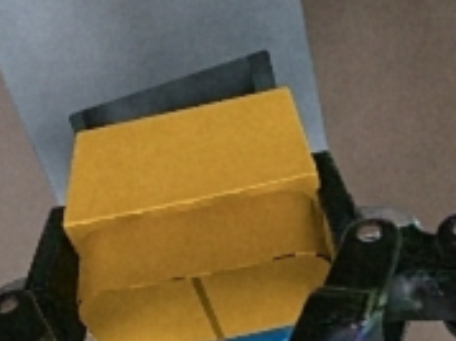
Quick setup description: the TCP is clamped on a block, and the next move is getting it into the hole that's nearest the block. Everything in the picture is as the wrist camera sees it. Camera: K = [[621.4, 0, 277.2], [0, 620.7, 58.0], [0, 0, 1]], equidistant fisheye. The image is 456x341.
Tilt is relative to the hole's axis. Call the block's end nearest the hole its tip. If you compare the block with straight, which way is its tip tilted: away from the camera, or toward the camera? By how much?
Toward the camera, 6 degrees

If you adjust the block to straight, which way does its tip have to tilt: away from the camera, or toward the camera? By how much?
Away from the camera, 6 degrees

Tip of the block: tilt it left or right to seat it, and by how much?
Left by 12°

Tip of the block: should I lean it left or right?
Left.
